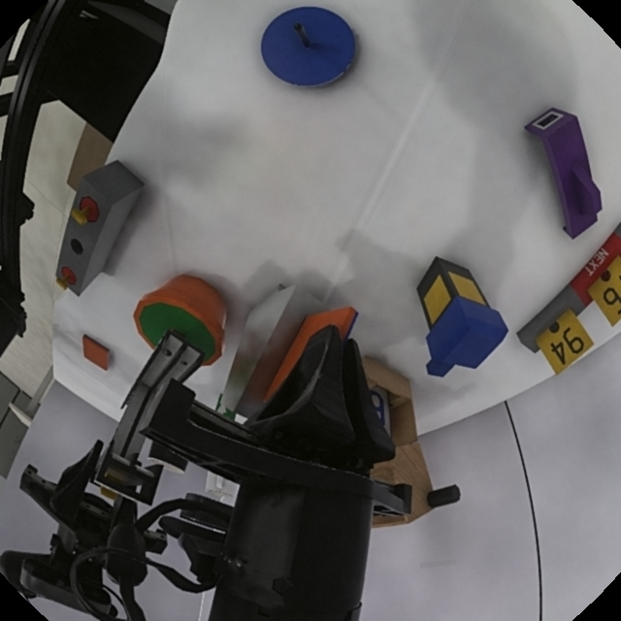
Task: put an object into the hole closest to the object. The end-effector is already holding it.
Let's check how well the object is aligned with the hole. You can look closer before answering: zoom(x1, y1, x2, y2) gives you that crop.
zoom(200, 280, 360, 440)
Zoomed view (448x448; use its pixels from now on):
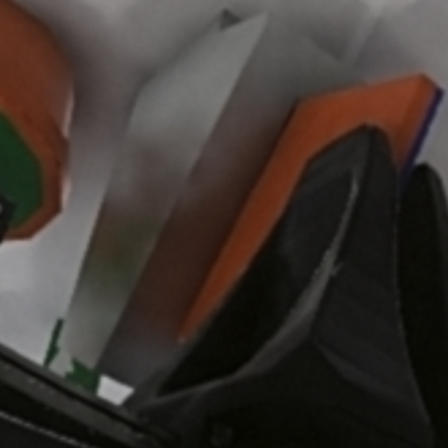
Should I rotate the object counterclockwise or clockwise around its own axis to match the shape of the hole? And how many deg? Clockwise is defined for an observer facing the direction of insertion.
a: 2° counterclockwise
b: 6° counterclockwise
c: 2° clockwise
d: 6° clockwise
a
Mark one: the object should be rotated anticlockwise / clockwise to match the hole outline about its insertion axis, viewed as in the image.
anticlockwise
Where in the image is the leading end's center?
(252, 221)
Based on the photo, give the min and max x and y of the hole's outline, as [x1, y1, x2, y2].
[176, 105, 317, 366]
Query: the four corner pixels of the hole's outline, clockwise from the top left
(293, 105), (317, 122), (204, 366), (176, 353)
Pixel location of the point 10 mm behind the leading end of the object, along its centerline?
(272, 222)
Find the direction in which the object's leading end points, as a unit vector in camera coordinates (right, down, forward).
[-0.55, 0.14, 0.83]
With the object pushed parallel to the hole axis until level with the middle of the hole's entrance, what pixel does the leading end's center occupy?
(251, 221)
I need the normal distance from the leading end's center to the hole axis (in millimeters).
3 mm
